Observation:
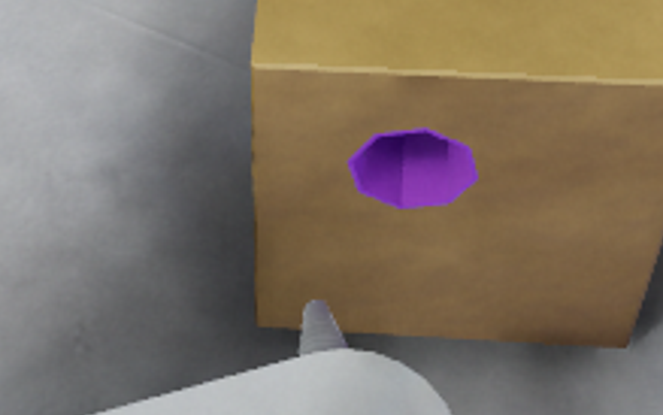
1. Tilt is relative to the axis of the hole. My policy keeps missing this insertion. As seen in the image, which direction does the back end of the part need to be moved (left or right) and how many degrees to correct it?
Left, 12 degrees
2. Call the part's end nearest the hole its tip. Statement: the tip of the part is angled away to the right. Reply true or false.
false
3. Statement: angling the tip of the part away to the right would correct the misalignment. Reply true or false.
true
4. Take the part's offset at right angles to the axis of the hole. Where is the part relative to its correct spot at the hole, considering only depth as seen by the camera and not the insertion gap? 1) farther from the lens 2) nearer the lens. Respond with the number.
2
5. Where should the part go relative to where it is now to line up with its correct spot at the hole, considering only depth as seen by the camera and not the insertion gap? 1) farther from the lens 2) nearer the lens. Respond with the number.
1
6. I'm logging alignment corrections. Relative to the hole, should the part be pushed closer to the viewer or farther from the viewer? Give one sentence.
It should be pushed farther from the viewer.
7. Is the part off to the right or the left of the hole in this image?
The left
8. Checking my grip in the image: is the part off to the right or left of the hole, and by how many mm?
Left, 11.6 mm
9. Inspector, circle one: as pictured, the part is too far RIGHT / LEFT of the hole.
Left
